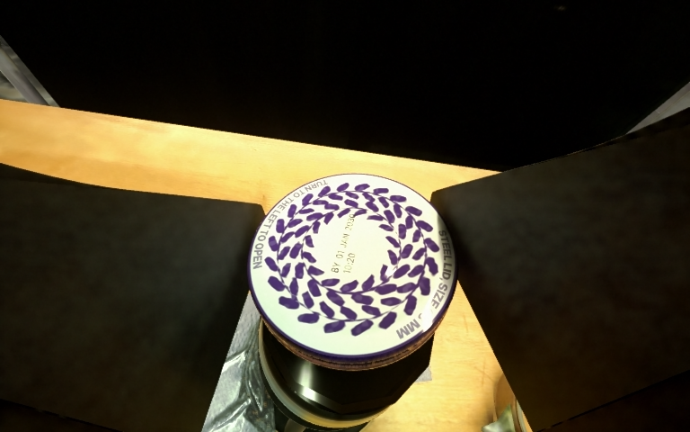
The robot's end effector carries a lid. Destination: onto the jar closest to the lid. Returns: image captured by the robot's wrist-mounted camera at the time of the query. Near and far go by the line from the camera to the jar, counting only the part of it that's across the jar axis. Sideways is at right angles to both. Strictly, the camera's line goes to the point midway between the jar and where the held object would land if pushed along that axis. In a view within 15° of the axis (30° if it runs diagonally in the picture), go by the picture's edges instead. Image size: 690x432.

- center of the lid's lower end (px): (351, 257)
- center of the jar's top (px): (352, 303)
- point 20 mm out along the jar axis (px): (364, 283)
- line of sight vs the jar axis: 18 degrees
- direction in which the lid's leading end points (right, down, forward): [0.06, 0.61, 0.79]
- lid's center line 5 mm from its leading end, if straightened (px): (353, 251)
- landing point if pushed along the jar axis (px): (347, 268)

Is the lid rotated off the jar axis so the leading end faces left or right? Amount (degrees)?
right, 12 degrees

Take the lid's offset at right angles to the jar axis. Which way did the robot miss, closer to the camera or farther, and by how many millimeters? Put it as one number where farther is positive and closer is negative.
+10.9 mm

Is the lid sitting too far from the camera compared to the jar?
Yes

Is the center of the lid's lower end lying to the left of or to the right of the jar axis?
left

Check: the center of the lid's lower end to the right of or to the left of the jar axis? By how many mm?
left, 6.9 mm
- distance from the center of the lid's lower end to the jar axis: 12.9 mm
